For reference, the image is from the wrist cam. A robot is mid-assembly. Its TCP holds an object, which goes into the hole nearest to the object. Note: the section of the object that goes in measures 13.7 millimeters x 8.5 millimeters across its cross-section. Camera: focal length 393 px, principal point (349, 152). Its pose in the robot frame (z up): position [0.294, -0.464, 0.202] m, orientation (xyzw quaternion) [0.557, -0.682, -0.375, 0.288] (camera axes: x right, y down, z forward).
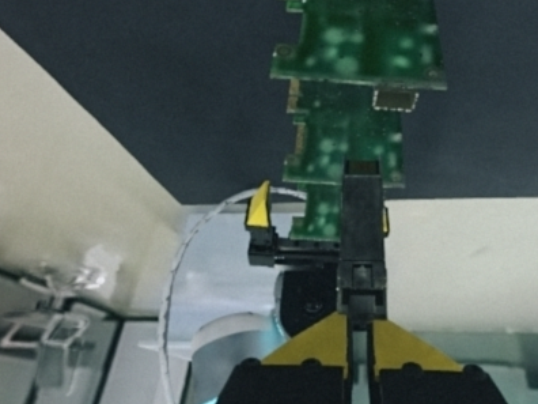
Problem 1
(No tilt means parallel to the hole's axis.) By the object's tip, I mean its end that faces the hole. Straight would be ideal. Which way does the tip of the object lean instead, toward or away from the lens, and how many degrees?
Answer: Away from the lens, 3.9°

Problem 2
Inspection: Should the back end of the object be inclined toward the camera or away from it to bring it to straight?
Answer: The back end should be inclined 3.9° away from the camera.

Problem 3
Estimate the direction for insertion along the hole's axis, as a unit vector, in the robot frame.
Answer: [0.00, 0.00, -1.00]

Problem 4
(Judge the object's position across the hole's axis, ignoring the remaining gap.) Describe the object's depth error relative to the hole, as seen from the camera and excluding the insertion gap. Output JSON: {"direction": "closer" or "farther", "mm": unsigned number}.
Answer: {"direction": "farther", "mm": 7.8}

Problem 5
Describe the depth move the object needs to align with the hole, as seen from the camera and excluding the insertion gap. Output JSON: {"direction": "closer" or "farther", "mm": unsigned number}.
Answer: {"direction": "closer", "mm": 7.8}

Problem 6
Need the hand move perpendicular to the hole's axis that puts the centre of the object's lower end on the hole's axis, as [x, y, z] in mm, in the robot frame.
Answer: [6.0, -13.1, 0.0]

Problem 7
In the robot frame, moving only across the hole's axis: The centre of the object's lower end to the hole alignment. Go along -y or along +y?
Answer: -y

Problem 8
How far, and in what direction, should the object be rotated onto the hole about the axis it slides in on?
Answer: 6.8 degrees clockwise

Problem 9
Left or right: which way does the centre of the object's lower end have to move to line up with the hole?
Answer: right

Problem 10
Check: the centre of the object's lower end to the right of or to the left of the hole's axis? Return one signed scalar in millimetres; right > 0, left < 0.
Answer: -12.2

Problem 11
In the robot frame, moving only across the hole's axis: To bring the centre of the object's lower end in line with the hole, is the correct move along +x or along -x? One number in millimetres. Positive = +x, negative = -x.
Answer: +6.0
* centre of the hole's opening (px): (395, 100)
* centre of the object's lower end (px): (362, 158)
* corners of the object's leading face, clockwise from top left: (342, 151), (382, 150), (381, 165), (344, 165)
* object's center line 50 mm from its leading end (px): (362, 301)
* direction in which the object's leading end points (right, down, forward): [0.02, -0.79, 0.61]

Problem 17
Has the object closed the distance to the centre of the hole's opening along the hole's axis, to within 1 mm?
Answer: no
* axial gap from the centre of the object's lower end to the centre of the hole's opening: 19.9 mm
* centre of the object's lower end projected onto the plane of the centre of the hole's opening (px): (362, 114)
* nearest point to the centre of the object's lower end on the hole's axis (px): (397, 145)
